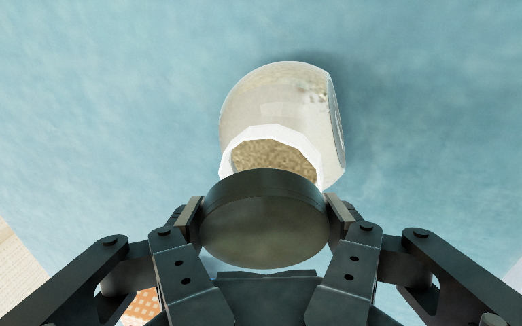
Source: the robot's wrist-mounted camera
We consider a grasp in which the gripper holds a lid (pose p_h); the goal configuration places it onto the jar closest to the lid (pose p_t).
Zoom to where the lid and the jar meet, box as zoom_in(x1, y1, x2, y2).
zoom_in(150, 96, 380, 326)
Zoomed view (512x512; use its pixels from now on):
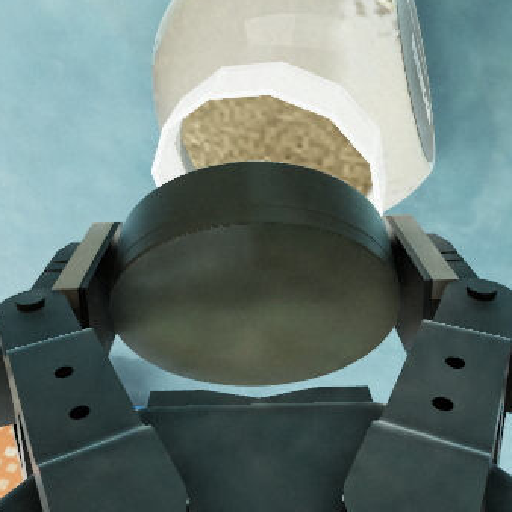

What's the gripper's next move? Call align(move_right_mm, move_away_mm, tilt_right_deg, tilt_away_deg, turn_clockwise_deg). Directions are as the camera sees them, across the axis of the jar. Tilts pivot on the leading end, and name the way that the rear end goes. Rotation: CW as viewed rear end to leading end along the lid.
align(-3.0, -10.9, -16, -4, 0)
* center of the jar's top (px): (263, 192)
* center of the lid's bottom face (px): (253, 256)
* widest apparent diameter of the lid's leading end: 270 px
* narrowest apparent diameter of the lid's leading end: 169 px
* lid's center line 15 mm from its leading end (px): (254, 310)
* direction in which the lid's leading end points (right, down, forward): [-0.01, -0.67, 0.74]
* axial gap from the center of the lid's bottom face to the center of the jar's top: 11.3 mm
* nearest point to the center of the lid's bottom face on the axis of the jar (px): (252, 221)
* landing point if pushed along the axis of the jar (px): (263, 226)
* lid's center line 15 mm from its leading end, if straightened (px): (237, 303)
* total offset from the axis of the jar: 11.3 mm
